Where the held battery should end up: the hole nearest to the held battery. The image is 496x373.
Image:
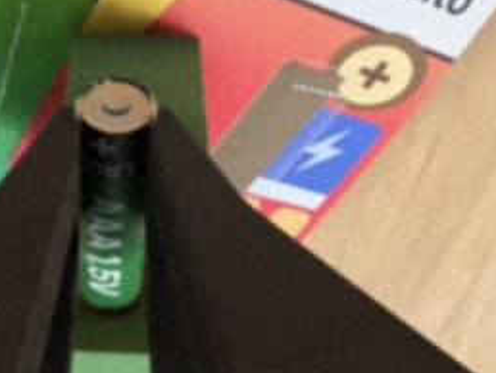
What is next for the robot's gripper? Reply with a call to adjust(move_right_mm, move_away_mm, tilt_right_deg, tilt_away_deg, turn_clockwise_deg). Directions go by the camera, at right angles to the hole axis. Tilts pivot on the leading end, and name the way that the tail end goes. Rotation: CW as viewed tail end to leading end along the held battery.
adjust(0.4, -0.3, 0, 5, 0)

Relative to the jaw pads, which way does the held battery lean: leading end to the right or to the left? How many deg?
0°
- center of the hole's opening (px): (111, 287)
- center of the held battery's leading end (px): (109, 283)
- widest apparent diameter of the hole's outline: 76 px
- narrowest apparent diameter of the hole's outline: 60 px
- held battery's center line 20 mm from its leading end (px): (112, 213)
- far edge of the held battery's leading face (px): (111, 257)
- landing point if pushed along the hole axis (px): (109, 285)
